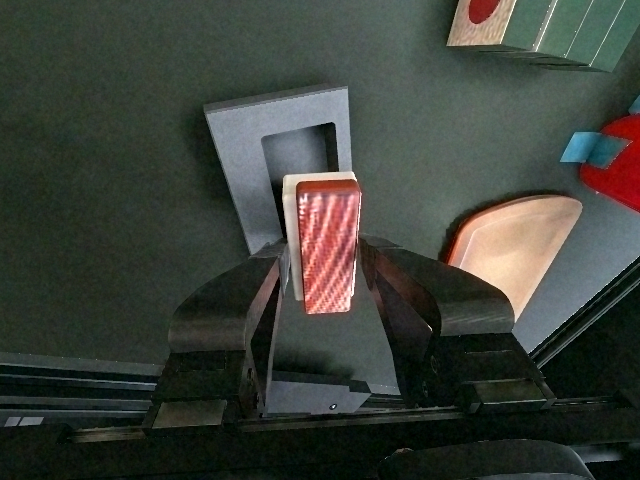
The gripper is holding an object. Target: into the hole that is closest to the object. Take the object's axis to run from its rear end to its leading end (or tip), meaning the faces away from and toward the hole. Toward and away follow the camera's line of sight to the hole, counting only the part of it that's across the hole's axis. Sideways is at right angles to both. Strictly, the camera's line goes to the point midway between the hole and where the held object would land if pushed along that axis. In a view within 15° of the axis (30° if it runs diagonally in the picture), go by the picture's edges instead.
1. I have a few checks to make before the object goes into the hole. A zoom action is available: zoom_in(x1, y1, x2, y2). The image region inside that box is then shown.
zoom_in(170, 70, 480, 380)
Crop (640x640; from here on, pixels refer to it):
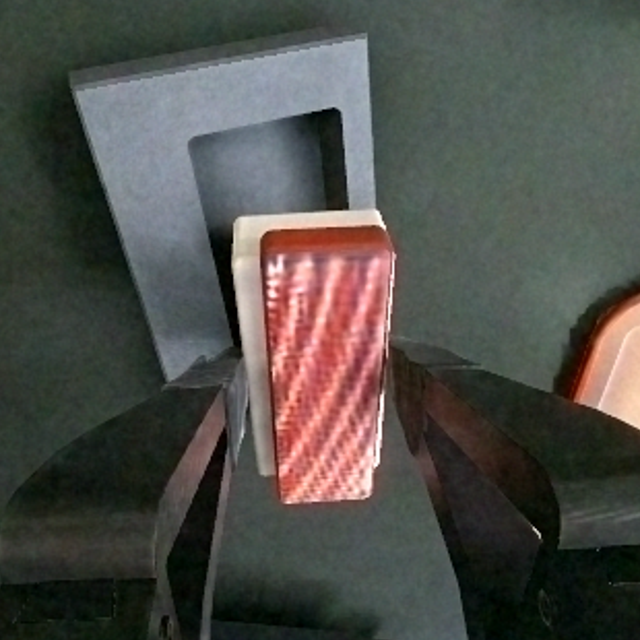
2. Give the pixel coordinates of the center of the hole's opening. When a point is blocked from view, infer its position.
[287, 264]
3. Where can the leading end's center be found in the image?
[310, 329]
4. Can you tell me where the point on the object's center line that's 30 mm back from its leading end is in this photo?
[320, 408]
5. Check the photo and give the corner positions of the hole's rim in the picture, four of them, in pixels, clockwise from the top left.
[185, 138], [341, 105], [360, 355], [244, 391]
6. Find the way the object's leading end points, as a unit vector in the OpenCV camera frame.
[-0.07, -0.63, 0.77]
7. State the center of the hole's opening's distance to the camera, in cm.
15.6 cm
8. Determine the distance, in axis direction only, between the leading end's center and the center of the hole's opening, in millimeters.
8 mm
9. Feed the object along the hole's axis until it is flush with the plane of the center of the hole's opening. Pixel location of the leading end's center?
[300, 315]
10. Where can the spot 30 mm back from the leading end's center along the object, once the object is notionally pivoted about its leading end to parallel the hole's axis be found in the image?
[354, 393]
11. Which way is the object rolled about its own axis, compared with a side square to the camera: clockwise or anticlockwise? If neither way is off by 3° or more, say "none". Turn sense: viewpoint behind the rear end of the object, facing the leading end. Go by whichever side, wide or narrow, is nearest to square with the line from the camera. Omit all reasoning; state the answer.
clockwise
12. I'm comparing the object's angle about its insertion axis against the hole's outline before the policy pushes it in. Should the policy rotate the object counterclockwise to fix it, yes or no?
Yes.
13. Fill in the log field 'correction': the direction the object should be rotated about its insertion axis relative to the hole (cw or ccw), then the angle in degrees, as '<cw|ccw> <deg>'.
ccw 4
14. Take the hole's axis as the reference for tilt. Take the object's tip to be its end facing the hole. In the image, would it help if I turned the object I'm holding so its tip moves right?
No
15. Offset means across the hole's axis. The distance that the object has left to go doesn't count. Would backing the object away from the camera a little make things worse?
Yes
